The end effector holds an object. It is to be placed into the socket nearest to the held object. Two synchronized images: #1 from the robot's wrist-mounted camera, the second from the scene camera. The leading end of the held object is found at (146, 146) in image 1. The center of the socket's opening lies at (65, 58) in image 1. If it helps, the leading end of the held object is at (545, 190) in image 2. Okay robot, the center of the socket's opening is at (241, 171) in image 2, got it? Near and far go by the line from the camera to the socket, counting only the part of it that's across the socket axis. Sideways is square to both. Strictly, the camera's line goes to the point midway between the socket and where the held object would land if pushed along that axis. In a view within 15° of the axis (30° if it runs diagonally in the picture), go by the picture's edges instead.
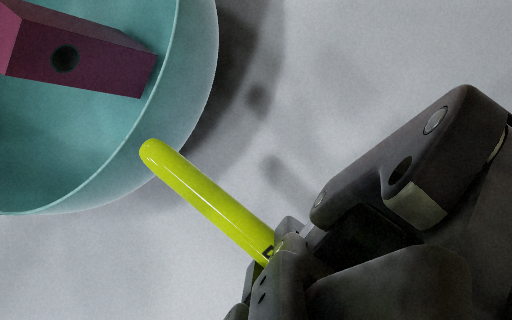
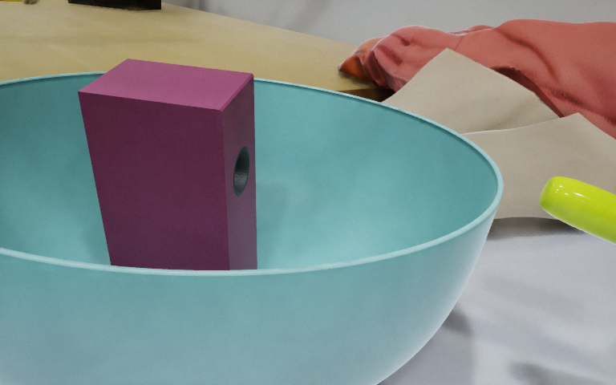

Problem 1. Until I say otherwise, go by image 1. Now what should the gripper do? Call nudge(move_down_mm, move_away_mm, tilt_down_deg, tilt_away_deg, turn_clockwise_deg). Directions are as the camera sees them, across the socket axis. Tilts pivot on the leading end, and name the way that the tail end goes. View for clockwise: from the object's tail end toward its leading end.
nudge(-6.2, 7.5, 1, -15, 0)
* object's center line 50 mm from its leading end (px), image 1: (245, 227)
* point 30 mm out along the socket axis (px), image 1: (96, 84)
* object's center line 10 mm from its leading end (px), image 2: (582, 205)
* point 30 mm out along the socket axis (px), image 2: (339, 186)
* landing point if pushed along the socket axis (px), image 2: (238, 147)
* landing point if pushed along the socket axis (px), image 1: (45, 59)
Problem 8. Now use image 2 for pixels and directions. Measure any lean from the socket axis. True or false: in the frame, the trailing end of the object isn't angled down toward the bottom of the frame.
False
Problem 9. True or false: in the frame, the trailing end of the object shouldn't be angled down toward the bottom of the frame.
True
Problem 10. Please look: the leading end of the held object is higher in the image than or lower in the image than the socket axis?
higher
